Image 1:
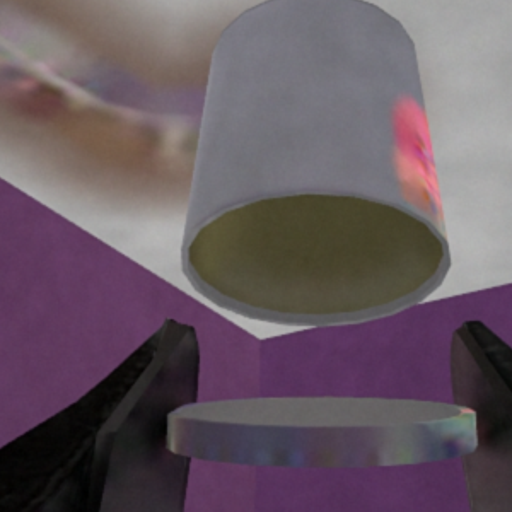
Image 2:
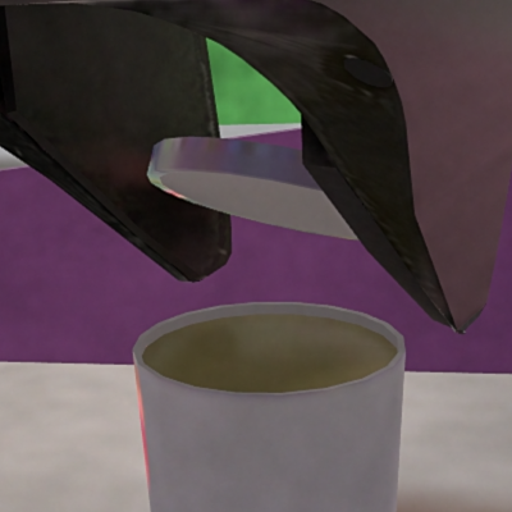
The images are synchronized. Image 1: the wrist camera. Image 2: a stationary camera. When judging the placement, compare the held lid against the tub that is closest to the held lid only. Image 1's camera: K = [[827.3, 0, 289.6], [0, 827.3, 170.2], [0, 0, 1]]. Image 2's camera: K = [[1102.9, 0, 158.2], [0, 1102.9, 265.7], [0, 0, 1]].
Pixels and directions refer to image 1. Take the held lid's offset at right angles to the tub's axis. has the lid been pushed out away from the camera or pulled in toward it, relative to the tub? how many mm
pushed out away from the camera, 8.5 mm

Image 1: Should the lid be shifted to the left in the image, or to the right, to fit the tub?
It should be shifted to the left.

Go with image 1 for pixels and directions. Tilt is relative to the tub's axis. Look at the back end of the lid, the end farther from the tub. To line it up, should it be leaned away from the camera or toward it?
Toward it
